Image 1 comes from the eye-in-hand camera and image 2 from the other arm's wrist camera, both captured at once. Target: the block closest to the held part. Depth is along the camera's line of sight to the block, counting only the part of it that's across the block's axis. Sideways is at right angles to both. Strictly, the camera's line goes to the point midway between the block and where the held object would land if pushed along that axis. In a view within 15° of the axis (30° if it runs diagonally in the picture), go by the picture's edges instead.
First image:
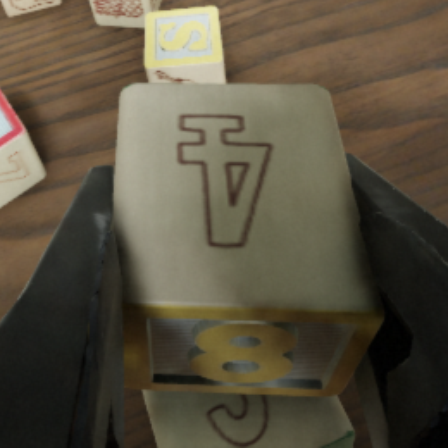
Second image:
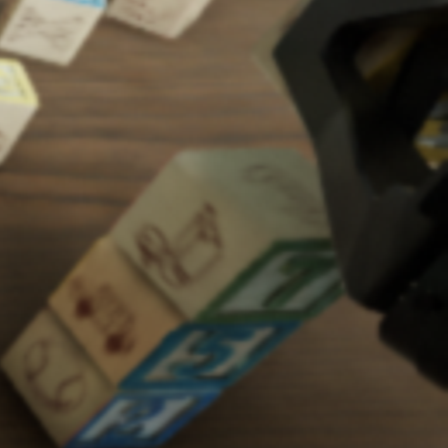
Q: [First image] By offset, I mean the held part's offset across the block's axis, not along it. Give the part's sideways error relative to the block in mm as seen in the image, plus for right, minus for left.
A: +1.7 mm
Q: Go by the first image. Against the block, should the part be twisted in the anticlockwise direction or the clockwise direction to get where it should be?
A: anticlockwise
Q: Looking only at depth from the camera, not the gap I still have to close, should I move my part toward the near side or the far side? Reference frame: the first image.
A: Toward the near side.
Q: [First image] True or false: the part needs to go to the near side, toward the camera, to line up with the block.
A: True
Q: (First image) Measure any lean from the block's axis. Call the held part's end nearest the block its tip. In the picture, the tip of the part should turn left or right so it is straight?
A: right
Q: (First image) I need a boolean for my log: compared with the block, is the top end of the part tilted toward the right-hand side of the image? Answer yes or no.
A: yes
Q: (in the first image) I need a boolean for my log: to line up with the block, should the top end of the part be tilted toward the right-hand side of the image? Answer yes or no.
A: no
